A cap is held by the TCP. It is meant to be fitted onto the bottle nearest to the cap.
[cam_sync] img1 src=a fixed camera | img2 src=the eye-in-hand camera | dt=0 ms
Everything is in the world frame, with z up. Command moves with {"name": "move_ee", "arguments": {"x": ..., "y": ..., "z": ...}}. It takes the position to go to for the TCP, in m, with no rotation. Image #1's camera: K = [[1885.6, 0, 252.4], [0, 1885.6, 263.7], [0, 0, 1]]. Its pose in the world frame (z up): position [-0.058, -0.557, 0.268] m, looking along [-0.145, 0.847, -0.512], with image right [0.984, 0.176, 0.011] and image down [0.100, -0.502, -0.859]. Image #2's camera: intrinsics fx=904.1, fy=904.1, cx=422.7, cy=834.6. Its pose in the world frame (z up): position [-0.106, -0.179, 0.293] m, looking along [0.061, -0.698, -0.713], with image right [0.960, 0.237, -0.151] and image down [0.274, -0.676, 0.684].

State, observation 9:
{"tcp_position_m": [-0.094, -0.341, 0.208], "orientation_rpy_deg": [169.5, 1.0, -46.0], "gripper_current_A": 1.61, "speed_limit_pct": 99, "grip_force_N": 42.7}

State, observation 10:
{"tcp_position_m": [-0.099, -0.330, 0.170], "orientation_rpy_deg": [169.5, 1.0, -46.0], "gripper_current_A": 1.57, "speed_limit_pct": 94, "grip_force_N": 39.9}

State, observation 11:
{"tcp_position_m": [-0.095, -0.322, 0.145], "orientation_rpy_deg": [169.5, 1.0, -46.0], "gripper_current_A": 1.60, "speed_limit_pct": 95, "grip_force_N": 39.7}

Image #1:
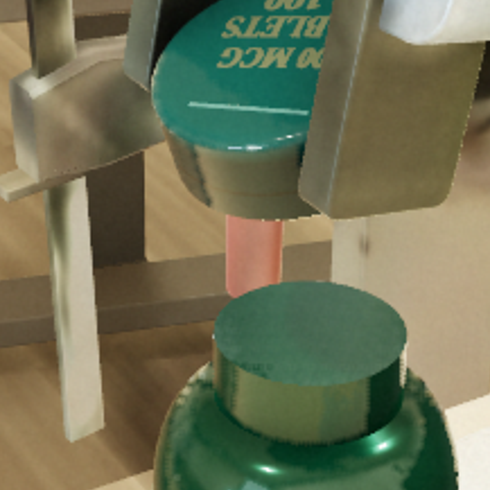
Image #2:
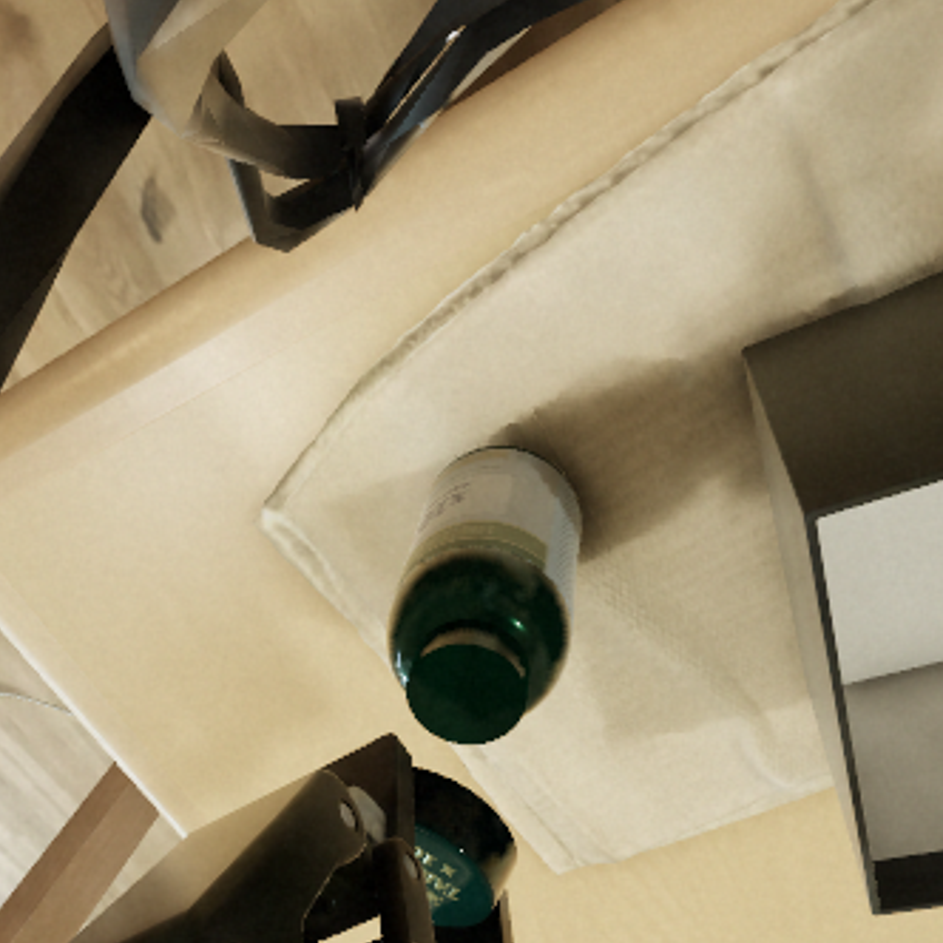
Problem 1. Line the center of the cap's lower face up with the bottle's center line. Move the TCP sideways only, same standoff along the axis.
{"name": "move_ee", "arguments": {"x": -0.095, "y": -0.314, "z": 0.145}}
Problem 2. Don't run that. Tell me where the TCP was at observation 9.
[-0.094, -0.341, 0.208]
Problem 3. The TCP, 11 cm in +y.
{"name": "move_ee", "arguments": {"x": -0.095, "y": -0.212, "z": 0.145}}
